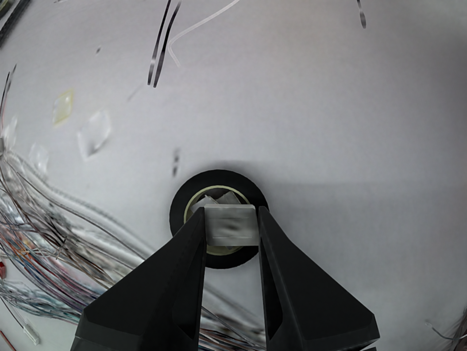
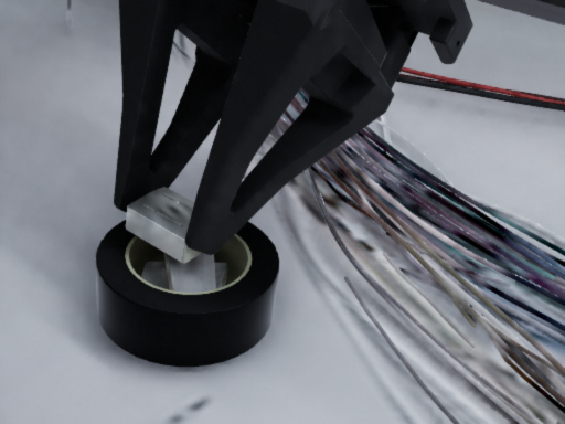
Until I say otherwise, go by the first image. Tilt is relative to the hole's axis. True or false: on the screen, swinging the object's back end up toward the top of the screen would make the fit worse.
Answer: False

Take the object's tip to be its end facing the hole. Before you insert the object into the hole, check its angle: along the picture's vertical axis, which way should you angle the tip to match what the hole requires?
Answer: Down

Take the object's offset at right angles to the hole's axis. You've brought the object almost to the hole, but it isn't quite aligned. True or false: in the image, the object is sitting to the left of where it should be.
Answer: False
